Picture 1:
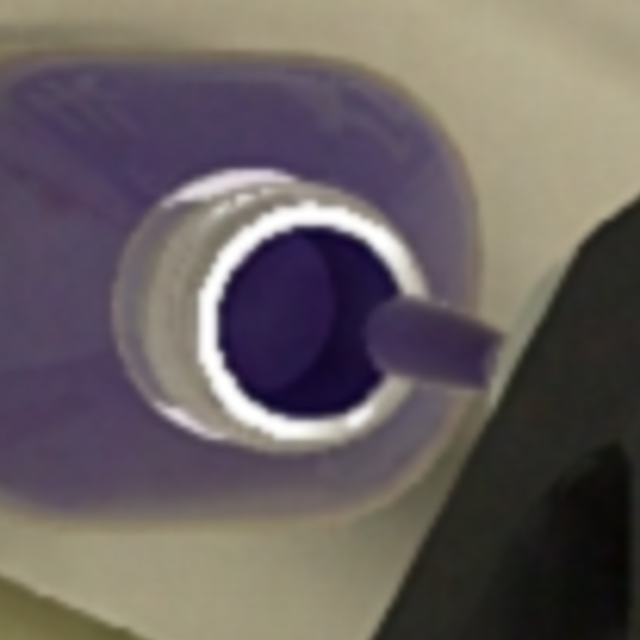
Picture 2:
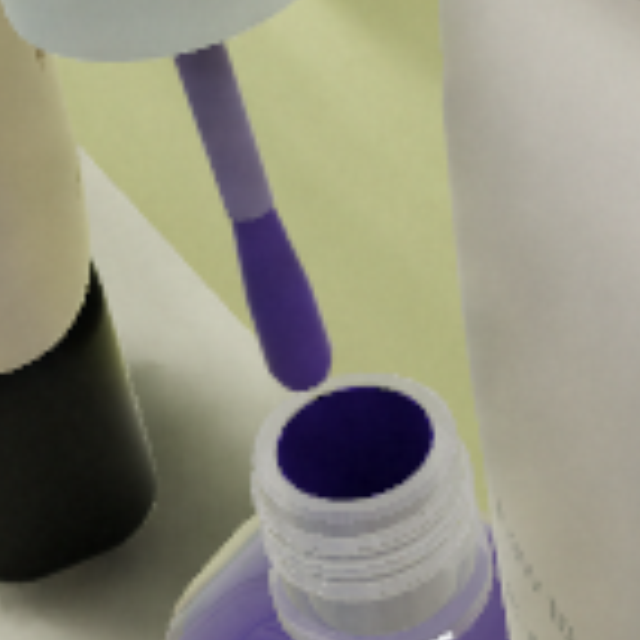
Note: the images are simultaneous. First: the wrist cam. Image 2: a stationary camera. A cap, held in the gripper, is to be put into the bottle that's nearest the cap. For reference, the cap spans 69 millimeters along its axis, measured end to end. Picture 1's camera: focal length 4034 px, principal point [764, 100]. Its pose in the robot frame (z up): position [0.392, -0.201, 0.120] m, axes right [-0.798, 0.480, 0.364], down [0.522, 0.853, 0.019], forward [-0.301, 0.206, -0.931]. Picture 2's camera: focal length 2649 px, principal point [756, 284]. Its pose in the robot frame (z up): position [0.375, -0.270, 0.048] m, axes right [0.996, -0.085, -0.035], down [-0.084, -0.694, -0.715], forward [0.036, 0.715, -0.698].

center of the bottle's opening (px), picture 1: [312, 322]
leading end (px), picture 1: [393, 333]
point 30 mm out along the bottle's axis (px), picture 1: [503, 375]
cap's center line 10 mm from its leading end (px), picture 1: [485, 359]
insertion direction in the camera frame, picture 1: [-0.36, -0.02, 0.93]
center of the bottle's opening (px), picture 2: [354, 441]
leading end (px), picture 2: [305, 376]
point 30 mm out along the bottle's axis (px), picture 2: [271, 45]
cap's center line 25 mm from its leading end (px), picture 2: [188, 15]
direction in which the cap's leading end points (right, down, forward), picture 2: [0.14, 0.78, 0.61]
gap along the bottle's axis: 4 mm
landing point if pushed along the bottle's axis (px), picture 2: [316, 423]
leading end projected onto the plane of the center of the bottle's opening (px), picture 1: [369, 327]
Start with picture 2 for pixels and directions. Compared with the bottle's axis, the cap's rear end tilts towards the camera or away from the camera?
away
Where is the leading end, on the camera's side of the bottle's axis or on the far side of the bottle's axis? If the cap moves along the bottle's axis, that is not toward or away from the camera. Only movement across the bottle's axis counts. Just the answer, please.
far side
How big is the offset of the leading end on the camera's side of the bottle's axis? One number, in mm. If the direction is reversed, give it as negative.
-2
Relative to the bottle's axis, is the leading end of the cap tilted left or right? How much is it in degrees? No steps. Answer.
right, 4.3°
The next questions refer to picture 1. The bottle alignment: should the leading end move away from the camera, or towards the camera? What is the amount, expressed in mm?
towards, 3 mm
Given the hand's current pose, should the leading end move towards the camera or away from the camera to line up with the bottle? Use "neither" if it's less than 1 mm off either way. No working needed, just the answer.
towards
